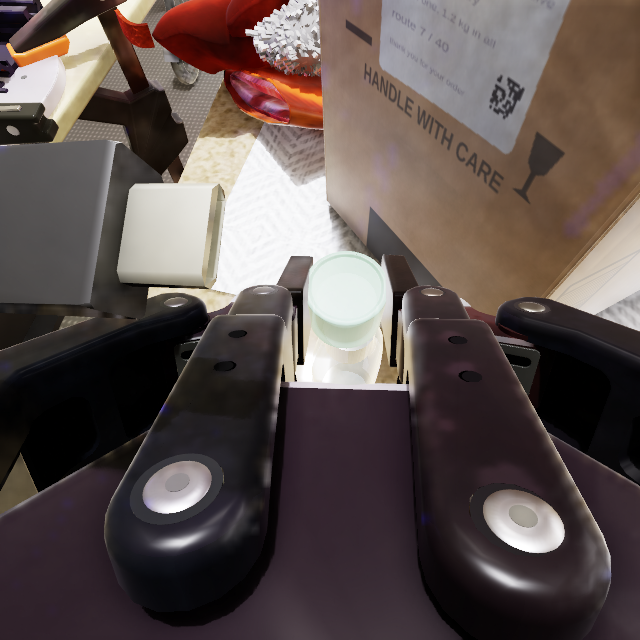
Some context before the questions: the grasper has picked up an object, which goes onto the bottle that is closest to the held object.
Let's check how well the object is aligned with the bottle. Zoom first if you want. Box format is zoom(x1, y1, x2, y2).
zoom(300, 260, 420, 380)
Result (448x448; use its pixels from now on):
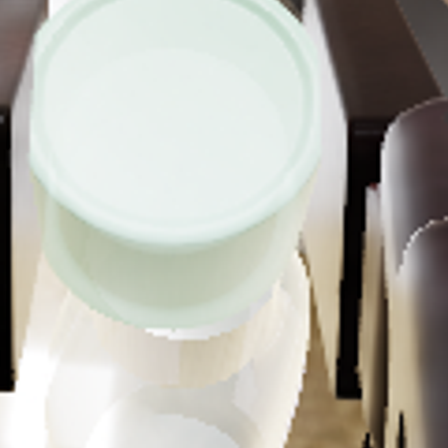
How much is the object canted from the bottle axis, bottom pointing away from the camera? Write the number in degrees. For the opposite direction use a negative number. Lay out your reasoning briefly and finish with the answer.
If it were straight, the object would be seen about 28° from end-on
It's seen about 24° from end-on
Its back end leans 28 - 24 = 4° towards the camera, so its bottom points away from the camera
Answer: +4
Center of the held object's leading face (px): (167, 205)
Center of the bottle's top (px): (185, 247)
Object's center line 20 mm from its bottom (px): (172, 100)
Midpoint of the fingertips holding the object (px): (172, 101)
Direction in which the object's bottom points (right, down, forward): [0.04, 0.40, 0.92]
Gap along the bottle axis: 8.0 mm
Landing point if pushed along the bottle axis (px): (165, 244)
